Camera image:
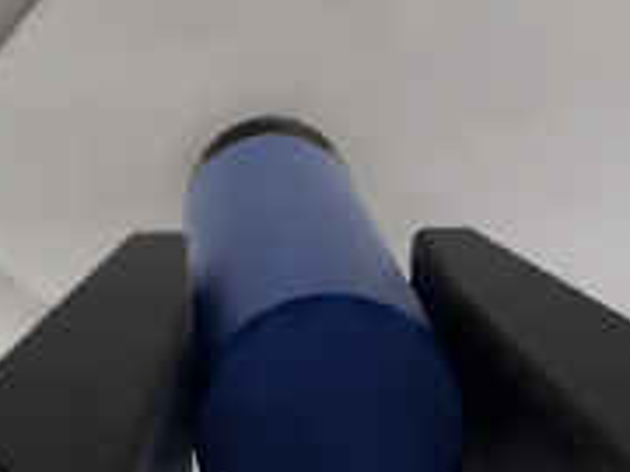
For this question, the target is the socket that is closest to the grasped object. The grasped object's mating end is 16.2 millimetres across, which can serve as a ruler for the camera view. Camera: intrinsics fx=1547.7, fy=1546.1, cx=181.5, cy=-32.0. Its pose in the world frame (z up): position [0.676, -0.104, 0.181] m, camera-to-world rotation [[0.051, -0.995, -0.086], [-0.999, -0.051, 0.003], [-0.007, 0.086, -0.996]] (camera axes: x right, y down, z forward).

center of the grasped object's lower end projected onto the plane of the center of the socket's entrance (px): (261, 169)
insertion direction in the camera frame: [0.01, -0.09, 1.00]
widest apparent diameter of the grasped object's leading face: 180 px
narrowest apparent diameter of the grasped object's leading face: 175 px
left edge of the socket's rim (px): (189, 196)

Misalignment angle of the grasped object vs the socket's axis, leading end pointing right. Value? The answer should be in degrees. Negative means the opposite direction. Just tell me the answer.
-1

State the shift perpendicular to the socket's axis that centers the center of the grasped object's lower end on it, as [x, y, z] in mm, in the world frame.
[-2.9, -1.1, 0.0]

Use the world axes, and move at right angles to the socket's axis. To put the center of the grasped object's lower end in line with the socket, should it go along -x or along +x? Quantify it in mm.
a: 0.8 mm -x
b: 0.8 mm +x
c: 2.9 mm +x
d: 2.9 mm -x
d

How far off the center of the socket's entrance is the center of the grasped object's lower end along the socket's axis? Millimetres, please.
Hard to tell when looking along the axis: roughly 20 to 37 mm. A side view would settle it.

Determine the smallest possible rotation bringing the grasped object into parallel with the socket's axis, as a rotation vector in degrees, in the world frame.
[-1, -1, 0]

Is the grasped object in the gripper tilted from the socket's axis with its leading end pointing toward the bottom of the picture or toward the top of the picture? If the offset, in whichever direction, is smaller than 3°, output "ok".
ok
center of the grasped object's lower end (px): (271, 221)

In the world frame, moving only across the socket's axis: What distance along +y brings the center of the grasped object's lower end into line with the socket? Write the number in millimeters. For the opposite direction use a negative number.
-1.1
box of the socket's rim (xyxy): [190, 117, 350, 275]
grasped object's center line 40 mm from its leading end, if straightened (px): (303, 376)

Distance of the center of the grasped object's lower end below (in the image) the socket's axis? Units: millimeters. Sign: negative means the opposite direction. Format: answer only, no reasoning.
-2.9

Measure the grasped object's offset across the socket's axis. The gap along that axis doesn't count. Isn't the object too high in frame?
Yes
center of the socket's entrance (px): (270, 196)
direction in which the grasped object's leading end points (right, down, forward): [-0.01, -0.08, 1.00]
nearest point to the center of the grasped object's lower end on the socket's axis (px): (282, 253)
